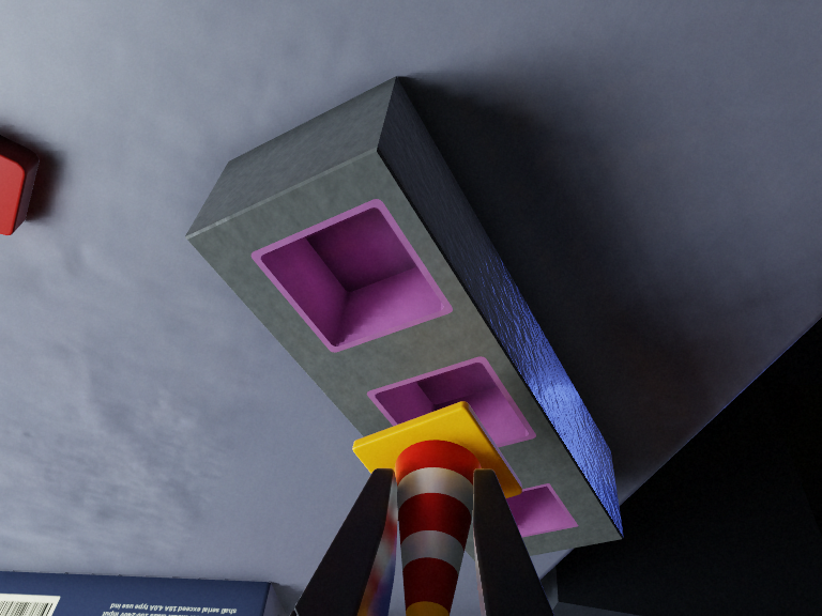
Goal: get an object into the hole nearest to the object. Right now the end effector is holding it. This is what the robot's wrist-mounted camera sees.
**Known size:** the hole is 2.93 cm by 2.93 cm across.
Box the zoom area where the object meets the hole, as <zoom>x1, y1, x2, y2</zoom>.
<zoom>210, 136, 690, 616</zoom>
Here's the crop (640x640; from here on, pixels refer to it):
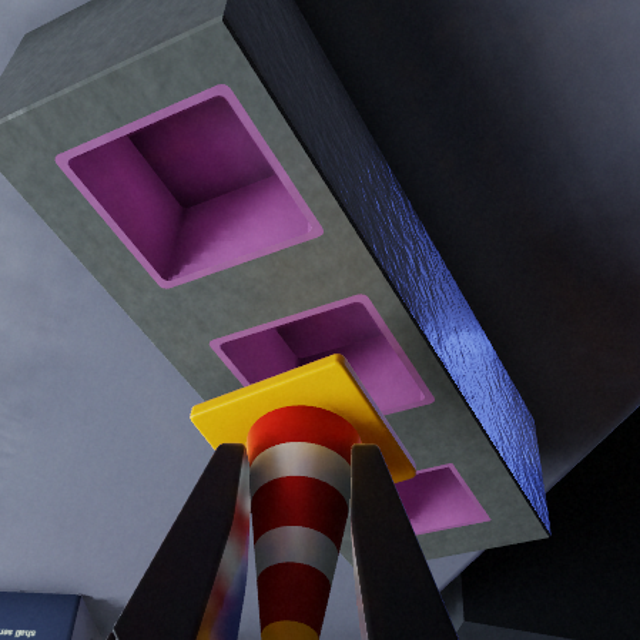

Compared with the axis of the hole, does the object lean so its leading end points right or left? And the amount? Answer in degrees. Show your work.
Leading end at [304, 436]
30 mm back along its center line: [293, 594]
If it were straight, that would be at [291, 610]
The difference has a component of 0.6 px right
At about 7.13 px/mm, that's 0.6 / 7.13 = 0.1 mm
Its rear end leans asin(0.1 / 30) = 0° that way
So: 0°

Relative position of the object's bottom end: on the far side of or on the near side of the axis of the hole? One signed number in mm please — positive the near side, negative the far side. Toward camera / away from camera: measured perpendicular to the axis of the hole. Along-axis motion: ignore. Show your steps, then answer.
Leading end at [304, 436], hole at [323, 372]
Gap along the axis ≈ 20.2 mm
Pushed straight in, it lands at [311, 344]
Its miss has a component of 26.7 px to the near side
Scale that way ≈ 3.56 px/mm
Offset = 26.7 / 3.56 = 7.5 mm
So: +7.5

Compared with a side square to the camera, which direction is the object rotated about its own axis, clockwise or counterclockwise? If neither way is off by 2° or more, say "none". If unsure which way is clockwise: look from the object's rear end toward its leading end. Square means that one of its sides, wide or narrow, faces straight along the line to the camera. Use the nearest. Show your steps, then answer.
Across its leading end, its midline runs from [233, 460] to [381, 410]
Square to the camera, that would run from [221, 428] to [389, 443]
So it's rolled about 32° counterclockwise
So: Counterclockwise

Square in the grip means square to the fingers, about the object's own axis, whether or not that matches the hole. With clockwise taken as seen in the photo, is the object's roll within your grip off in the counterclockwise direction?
Yes

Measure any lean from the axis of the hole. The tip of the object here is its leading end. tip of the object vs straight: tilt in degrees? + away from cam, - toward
+8°

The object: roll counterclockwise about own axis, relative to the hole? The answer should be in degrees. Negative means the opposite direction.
+1

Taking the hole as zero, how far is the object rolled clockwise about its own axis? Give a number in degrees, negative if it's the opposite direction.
-1

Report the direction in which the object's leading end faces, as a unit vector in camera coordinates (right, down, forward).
[0.09, -0.55, 0.83]

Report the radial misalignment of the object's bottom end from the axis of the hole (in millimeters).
7.9
